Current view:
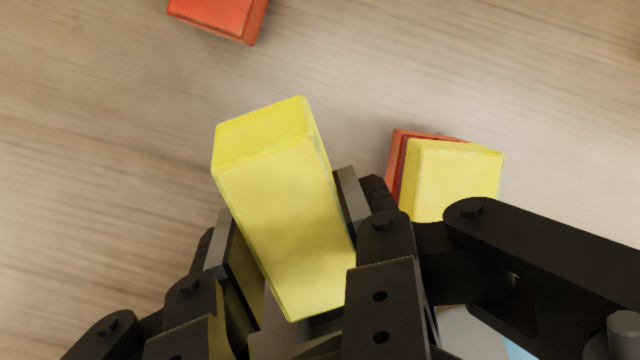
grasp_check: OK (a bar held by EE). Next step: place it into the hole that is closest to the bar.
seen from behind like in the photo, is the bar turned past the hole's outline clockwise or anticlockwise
anticlockwise
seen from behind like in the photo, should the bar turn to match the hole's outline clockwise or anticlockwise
clockwise
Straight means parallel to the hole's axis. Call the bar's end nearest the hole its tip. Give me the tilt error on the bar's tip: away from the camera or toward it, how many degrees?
Away from the camera, 22°
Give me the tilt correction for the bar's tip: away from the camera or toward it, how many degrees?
Toward the camera, 22°
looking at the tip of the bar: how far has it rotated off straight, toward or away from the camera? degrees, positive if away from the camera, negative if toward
+22°
